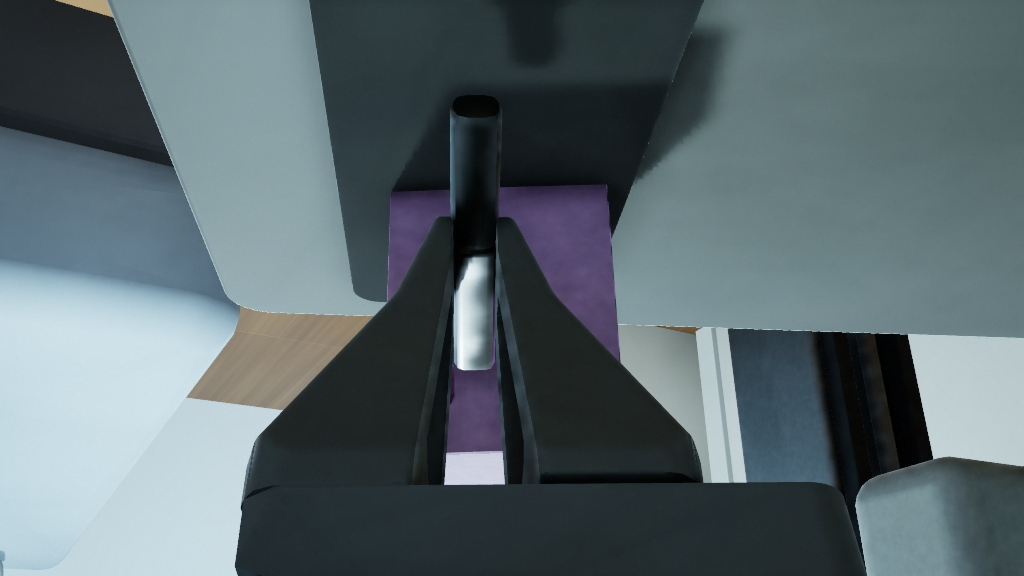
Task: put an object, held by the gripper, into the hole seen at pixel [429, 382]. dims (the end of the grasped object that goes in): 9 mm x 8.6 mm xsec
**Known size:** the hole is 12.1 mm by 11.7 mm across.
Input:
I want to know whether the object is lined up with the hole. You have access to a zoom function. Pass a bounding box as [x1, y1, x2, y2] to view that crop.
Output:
[340, 240, 610, 510]
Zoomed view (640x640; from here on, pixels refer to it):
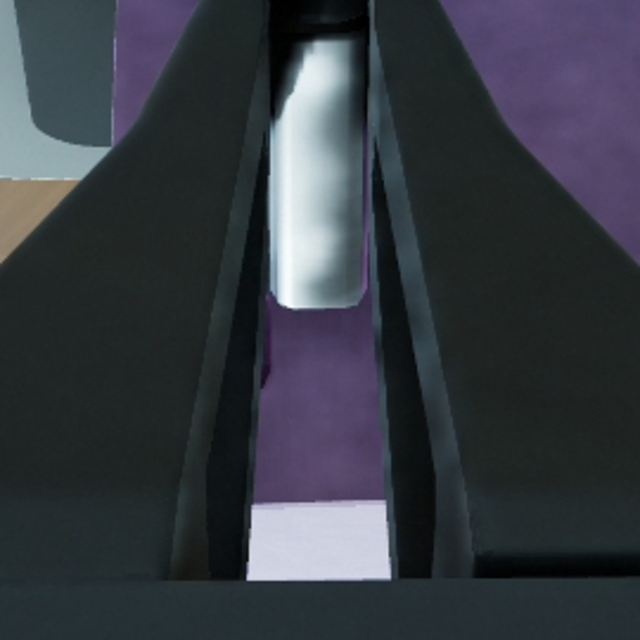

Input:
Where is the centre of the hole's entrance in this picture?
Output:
(211, 338)

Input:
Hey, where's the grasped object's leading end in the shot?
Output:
(318, 277)

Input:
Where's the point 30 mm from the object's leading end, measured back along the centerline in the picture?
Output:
(319, 15)

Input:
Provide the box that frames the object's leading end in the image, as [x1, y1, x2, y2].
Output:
[270, 242, 365, 313]

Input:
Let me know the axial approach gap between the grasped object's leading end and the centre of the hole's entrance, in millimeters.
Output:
19 mm

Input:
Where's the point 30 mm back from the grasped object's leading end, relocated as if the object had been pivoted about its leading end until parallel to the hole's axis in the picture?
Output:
(288, 143)

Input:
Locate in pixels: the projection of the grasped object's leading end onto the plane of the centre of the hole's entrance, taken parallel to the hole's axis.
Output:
(332, 345)

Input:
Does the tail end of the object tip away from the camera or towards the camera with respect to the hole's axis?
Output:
Away

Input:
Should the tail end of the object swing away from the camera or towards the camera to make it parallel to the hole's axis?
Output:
Towards

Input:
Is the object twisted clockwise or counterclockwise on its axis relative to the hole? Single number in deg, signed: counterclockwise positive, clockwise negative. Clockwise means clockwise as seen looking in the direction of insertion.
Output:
2

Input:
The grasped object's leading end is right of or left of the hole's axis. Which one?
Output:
Right

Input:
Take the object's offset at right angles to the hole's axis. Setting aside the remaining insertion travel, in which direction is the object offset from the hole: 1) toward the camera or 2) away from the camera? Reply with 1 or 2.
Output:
1

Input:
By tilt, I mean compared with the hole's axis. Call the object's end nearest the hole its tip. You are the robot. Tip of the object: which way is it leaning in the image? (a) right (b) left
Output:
b

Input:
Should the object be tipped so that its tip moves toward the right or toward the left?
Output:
Its tip should move toward the right.
